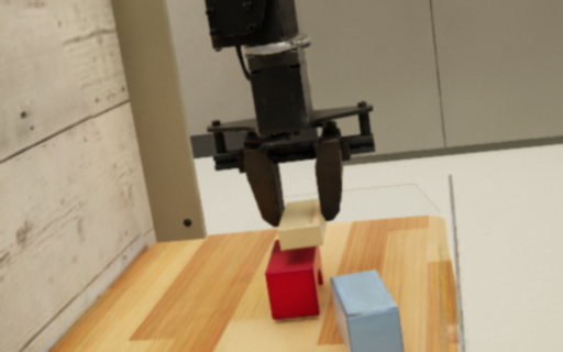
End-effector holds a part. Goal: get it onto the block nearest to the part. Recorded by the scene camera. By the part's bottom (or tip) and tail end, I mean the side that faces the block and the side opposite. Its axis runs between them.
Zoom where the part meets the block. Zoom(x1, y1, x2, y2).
zoom(230, 160, 380, 310)
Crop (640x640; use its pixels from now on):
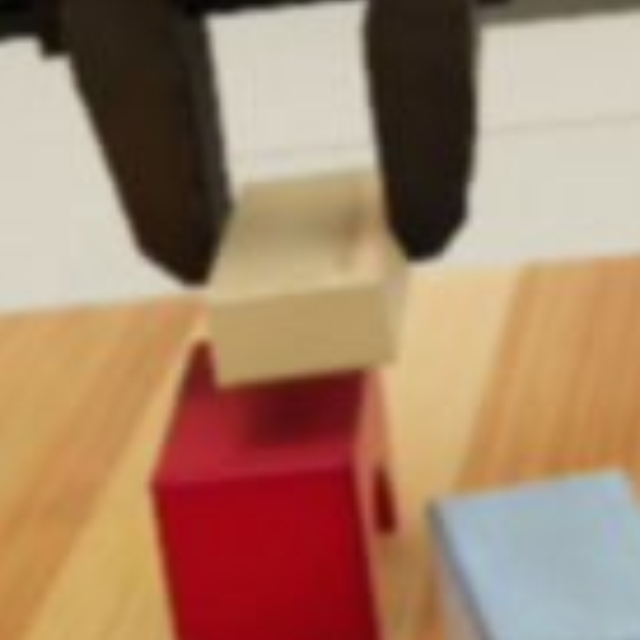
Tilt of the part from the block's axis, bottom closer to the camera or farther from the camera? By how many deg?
closer, 1°
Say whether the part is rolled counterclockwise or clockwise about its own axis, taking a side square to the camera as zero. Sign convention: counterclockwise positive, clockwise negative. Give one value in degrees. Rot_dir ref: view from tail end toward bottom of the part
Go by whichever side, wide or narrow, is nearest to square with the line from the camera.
-7
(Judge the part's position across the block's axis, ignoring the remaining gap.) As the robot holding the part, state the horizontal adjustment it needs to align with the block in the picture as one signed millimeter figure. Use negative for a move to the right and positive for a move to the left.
+9.8 mm
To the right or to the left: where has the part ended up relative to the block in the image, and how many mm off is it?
To the right, 9.8 mm
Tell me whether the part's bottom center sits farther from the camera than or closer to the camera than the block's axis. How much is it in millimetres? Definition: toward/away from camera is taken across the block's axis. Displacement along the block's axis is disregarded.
farther, 2.9 mm
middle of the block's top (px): (266, 395)
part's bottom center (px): (321, 310)
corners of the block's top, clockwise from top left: (188, 339), (375, 318), (354, 458), (145, 480)
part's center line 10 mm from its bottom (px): (311, 245)
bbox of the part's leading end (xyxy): [216, 240, 415, 388]
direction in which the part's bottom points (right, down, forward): [0.16, 0.96, 0.23]
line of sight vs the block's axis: 71°
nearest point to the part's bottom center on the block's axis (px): (256, 326)
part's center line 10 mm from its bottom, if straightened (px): (312, 245)
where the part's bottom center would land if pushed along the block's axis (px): (331, 379)
